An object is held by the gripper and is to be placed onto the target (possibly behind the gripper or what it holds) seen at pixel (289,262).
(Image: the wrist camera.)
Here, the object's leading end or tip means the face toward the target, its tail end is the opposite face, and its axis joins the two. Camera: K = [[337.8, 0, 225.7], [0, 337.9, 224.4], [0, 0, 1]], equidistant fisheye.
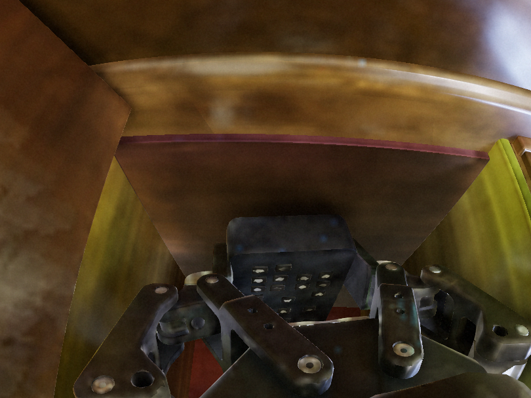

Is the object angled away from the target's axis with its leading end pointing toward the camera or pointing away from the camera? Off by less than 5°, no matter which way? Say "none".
away

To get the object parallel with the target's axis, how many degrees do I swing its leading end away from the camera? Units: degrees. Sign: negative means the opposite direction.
-14

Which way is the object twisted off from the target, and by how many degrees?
Clockwise, 5°

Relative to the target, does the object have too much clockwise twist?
Yes.

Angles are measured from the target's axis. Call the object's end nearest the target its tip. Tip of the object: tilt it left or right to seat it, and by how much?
Right by 9°

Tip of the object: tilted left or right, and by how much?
Left by 9°

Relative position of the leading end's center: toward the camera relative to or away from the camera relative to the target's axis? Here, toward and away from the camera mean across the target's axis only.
toward

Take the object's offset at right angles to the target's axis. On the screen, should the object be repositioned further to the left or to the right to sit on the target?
It should be repositioned further to the right.

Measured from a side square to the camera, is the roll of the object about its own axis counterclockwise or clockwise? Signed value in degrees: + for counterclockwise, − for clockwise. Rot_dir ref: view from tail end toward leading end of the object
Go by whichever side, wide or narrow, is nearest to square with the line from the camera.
-10
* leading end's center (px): (274, 289)
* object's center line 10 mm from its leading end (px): (276, 303)
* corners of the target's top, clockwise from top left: (106, 143), (492, 159), (360, 307), (199, 301)
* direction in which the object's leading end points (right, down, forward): [-0.04, -0.73, 0.68]
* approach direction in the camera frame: [0.09, -0.88, 0.46]
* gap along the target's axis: 23 mm
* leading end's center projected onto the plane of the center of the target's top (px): (275, 255)
